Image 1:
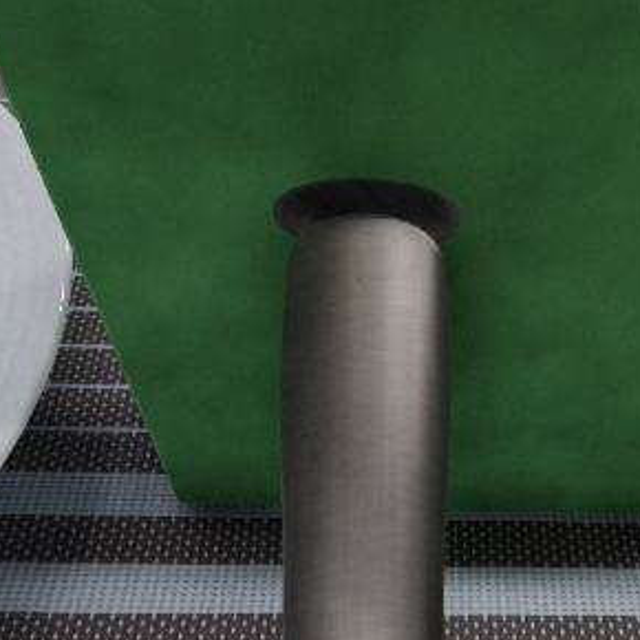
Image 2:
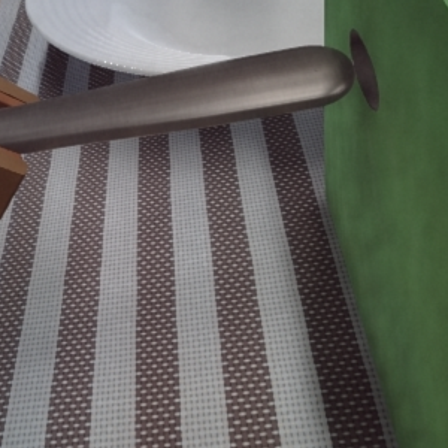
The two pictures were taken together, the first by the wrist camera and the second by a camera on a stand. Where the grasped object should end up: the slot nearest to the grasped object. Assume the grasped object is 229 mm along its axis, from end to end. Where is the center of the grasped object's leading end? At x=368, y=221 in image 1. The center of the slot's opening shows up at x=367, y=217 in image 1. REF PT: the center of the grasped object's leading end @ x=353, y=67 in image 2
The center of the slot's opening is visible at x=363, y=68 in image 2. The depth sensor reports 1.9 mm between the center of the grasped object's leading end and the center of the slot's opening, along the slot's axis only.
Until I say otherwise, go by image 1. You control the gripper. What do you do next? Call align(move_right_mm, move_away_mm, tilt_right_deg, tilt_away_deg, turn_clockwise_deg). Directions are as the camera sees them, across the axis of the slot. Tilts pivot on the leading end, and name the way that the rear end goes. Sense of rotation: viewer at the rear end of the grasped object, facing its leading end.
align(-0.2, 0.7, -1, 1, 0)
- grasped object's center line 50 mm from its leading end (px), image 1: x=360, y=547
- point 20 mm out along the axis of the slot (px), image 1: x=361, y=324
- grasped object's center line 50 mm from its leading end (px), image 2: x=98, y=113
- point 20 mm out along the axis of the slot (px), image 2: x=258, y=87
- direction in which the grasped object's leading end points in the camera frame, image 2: [0.98, -0.15, -0.12]
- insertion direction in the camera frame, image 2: [0.98, -0.14, -0.14]
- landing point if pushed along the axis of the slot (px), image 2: x=363, y=65
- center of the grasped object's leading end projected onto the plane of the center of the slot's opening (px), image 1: x=368, y=212
